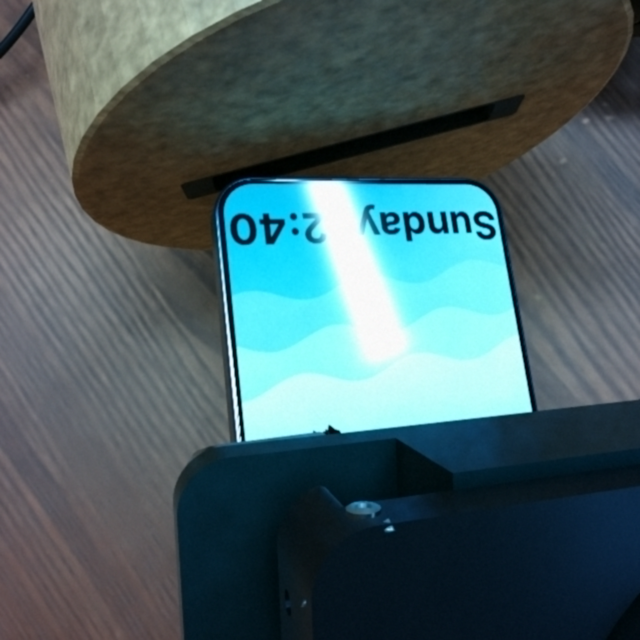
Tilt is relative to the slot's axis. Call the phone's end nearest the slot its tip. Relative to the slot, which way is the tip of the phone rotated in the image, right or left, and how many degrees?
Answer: Right, 8 degrees

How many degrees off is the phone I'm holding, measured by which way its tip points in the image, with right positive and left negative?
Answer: 8°

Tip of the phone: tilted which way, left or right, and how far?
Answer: 8° to the right

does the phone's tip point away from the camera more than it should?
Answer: yes

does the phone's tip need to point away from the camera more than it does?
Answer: no

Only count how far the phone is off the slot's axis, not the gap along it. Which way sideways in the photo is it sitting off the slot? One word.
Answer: left

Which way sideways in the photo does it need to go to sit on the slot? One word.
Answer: right

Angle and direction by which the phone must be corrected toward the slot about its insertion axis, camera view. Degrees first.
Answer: 17° counterclockwise

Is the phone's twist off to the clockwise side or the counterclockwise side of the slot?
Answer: clockwise

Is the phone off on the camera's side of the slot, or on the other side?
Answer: the camera's side

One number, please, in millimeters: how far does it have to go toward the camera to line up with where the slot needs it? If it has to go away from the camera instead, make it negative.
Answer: -7.6 mm

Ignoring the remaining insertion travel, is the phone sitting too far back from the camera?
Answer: No.
